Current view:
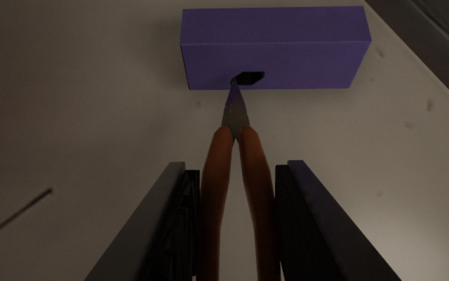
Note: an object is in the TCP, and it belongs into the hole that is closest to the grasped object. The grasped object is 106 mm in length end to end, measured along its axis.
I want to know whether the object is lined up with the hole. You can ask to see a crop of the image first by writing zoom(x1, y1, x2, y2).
zoom(150, 30, 290, 170)
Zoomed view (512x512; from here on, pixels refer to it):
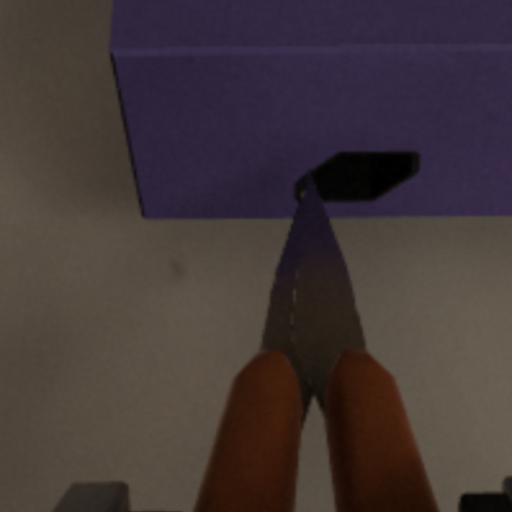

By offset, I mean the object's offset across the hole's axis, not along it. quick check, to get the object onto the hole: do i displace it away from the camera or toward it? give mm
away from the camera, 5 mm

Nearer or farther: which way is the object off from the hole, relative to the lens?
Nearer

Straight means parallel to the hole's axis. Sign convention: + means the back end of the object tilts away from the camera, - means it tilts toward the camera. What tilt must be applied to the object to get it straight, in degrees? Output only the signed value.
+14

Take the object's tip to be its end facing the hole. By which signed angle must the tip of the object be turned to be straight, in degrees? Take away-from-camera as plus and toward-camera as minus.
-14°

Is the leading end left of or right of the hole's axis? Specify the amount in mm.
5 mm left
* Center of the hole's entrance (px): [356, 177]
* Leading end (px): [308, 174]
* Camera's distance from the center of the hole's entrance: 13.2 cm
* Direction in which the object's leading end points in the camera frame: [0.00, -0.75, 0.66]
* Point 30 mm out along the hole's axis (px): [363, 445]
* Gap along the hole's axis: 4 mm
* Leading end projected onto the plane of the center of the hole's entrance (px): [308, 144]
